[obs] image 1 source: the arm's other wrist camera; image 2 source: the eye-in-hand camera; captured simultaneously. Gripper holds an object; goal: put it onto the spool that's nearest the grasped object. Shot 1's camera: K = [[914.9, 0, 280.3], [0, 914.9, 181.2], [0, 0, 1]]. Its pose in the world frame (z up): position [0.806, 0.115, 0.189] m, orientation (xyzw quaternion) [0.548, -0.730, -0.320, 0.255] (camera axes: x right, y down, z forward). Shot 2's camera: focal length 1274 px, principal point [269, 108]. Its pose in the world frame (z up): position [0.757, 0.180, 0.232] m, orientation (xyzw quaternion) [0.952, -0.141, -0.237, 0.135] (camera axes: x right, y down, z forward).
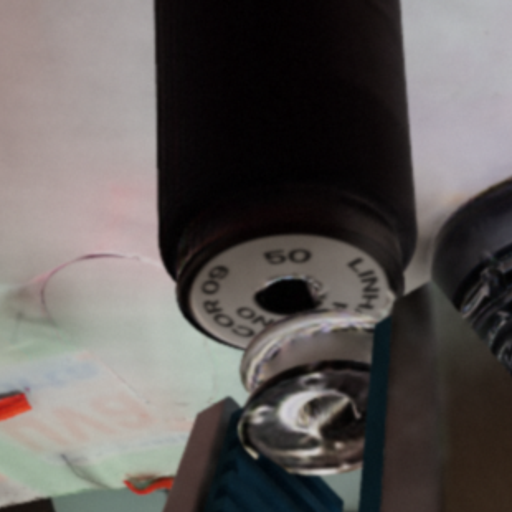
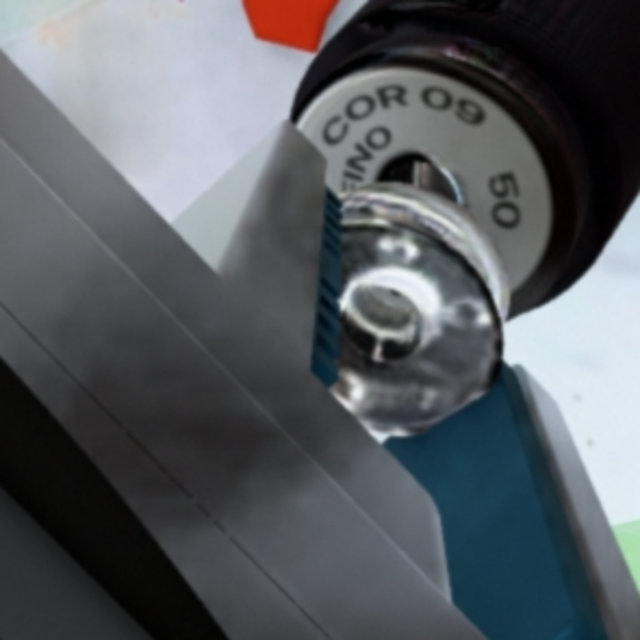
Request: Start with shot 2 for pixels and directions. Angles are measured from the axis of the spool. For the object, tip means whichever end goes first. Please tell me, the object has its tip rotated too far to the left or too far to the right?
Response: Too far to the left.

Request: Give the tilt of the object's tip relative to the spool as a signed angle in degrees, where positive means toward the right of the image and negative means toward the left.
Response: -8°
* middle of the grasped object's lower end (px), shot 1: [320, 362]
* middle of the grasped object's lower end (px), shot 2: [400, 279]
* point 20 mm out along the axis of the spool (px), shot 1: [295, 428]
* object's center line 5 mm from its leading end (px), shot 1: [325, 393]

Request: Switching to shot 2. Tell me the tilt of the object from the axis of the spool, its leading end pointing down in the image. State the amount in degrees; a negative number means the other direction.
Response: -2
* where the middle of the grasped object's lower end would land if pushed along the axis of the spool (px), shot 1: [316, 289]
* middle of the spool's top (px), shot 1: [290, 295]
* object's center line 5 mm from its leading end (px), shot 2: [389, 306]

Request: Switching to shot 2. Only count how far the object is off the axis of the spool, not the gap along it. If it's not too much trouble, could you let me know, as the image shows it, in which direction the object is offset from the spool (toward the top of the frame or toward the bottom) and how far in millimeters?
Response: Toward the bottom of the frame, 3 mm

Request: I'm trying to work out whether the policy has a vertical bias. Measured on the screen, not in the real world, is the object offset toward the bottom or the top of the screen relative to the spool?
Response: Bottom
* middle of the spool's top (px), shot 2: [420, 197]
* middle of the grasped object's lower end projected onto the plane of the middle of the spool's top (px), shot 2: [435, 230]
